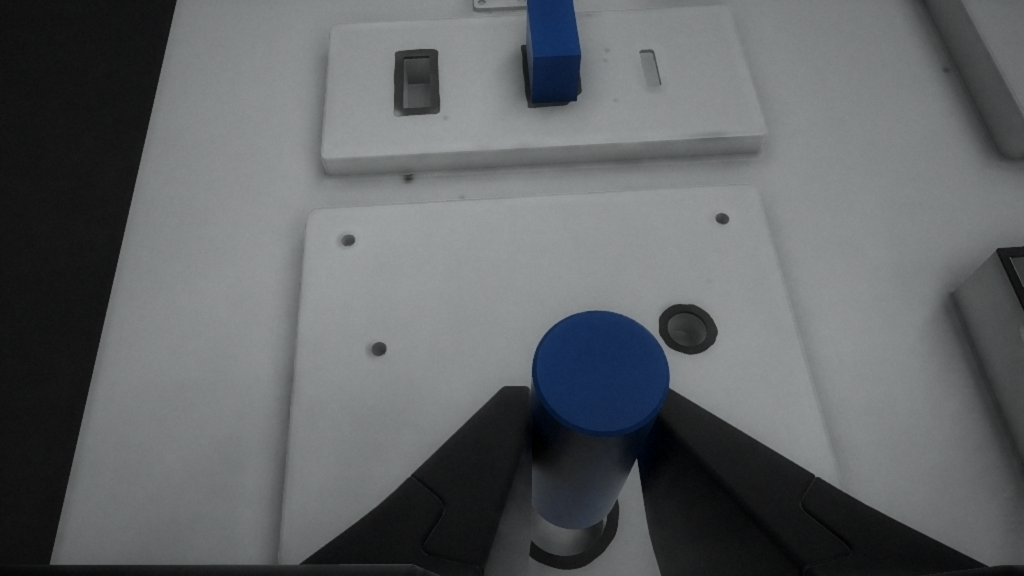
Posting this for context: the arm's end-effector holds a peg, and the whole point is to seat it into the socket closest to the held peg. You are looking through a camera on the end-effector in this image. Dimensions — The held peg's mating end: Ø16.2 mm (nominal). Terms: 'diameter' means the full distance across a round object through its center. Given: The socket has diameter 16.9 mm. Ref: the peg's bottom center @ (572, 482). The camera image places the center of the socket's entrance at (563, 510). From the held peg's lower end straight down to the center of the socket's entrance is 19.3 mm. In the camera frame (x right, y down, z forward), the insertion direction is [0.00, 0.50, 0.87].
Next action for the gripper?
It's lined up and straight, so slide it straight in.
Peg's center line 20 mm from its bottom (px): (580, 447)
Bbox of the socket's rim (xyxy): [520, 467, 607, 555]
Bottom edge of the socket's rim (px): (565, 556)
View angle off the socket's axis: 14°
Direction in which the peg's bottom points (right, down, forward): [0.00, 0.49, 0.87]
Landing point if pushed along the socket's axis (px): (565, 509)
